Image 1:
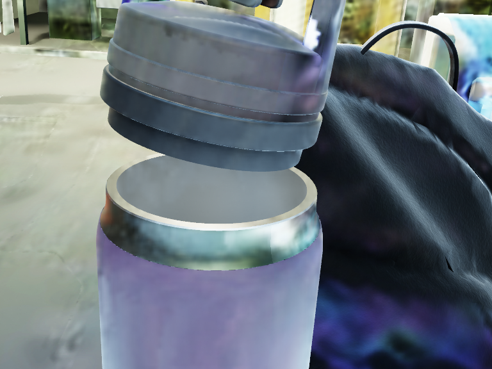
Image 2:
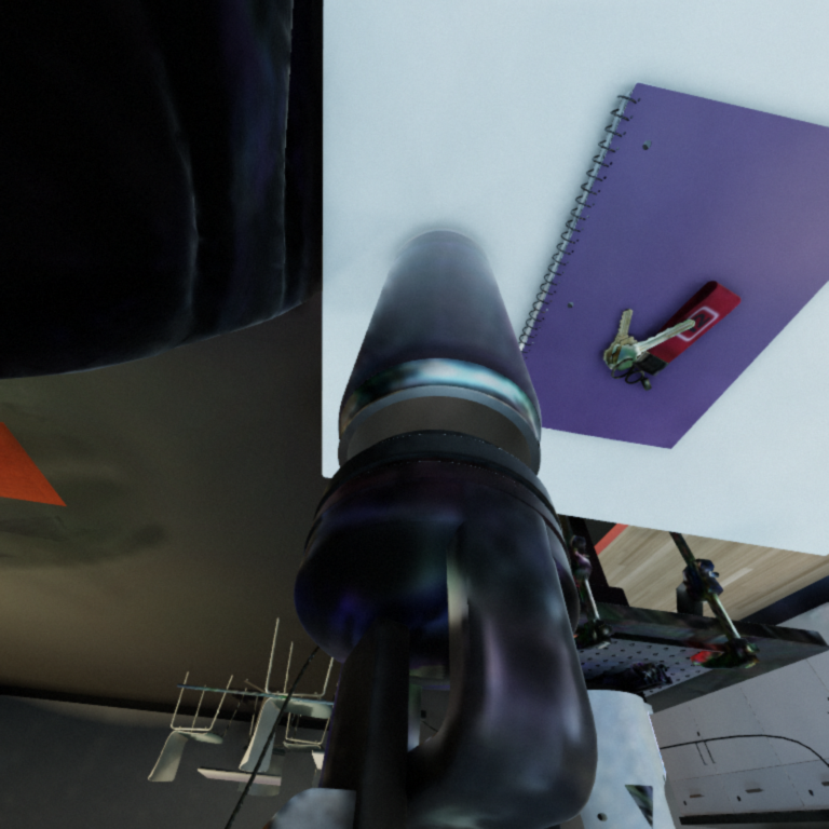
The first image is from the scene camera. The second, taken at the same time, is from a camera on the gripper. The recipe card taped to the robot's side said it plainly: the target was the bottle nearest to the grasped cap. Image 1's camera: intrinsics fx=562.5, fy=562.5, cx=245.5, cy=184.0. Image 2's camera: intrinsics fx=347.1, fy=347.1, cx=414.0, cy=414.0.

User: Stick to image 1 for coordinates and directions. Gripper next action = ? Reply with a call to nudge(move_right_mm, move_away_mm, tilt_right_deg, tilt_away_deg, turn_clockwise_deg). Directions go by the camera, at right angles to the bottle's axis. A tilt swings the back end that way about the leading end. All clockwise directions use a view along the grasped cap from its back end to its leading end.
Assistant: nudge(3.0, 0.0, -10, -2, 0)
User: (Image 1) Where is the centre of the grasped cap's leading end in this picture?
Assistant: (206, 135)
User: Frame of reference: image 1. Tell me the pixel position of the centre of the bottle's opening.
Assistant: (212, 182)
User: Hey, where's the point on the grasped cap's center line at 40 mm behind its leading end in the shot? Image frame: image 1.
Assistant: (230, 22)
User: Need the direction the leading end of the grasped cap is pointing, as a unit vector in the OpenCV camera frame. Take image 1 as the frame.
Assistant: [-0.23, 0.92, 0.32]
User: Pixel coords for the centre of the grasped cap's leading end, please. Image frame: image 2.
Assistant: (435, 513)
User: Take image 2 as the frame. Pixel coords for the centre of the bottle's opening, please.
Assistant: (437, 468)
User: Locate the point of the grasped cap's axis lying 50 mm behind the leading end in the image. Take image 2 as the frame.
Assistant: (430, 675)
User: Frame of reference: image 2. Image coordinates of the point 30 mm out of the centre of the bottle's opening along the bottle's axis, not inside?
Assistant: (436, 539)
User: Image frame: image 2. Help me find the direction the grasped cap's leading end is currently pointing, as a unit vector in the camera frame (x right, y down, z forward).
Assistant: [0.07, -0.49, 0.87]
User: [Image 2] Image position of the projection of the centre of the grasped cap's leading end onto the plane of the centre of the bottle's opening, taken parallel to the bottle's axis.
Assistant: (435, 473)
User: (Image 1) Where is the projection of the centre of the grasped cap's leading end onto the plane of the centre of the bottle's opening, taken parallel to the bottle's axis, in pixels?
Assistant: (204, 182)
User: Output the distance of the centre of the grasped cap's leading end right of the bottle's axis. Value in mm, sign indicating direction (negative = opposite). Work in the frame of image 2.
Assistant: -0.5
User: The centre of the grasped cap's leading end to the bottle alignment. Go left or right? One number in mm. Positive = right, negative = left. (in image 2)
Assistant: 0.5
